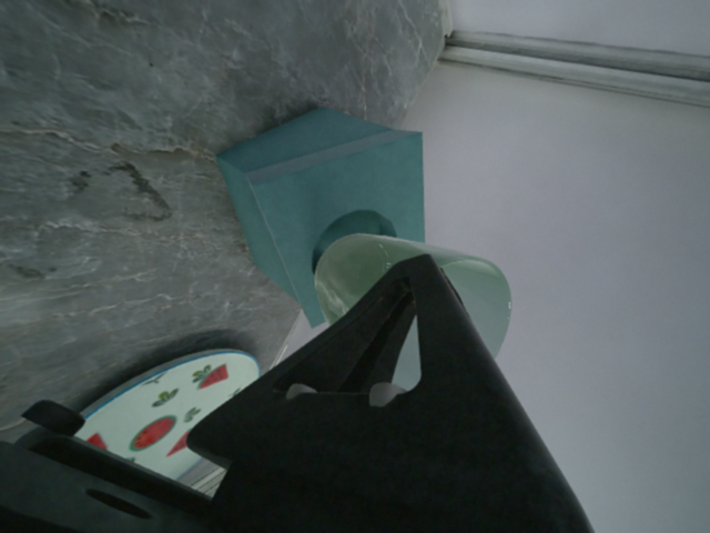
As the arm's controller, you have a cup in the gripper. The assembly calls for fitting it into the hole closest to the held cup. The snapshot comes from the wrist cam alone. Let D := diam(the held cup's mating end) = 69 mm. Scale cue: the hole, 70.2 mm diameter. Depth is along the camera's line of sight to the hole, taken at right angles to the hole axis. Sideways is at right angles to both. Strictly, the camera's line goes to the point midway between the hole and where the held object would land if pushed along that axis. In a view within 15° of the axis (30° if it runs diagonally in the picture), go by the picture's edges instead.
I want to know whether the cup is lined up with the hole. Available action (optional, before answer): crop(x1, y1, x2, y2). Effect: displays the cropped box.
crop(240, 150, 500, 410)
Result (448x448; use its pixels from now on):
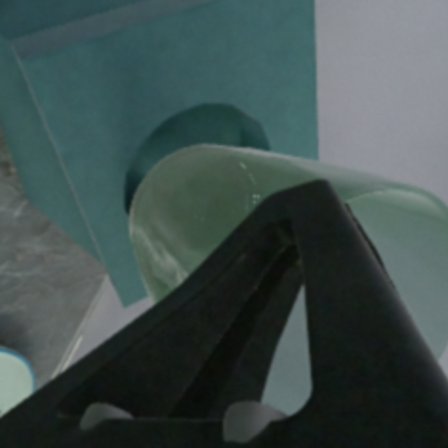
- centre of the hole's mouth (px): (202, 183)
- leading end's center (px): (196, 213)
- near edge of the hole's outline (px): (153, 129)
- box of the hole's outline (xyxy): [124, 103, 270, 251]
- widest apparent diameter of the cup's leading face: 140 px
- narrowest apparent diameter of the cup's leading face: 117 px
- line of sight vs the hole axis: 38 degrees
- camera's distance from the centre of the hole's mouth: 19.2 cm
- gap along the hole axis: 7 mm
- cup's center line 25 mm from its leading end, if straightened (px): (224, 244)
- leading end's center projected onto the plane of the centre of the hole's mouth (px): (189, 205)
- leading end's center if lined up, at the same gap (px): (210, 190)

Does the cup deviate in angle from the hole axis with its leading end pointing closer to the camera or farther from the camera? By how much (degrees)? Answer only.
7 degrees farther

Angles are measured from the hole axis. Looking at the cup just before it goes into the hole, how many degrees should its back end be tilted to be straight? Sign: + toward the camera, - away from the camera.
-7°

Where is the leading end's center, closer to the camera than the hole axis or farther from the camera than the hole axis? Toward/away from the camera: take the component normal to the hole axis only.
farther

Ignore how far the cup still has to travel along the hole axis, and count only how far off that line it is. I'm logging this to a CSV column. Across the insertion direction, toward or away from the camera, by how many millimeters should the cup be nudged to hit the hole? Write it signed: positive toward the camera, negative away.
4
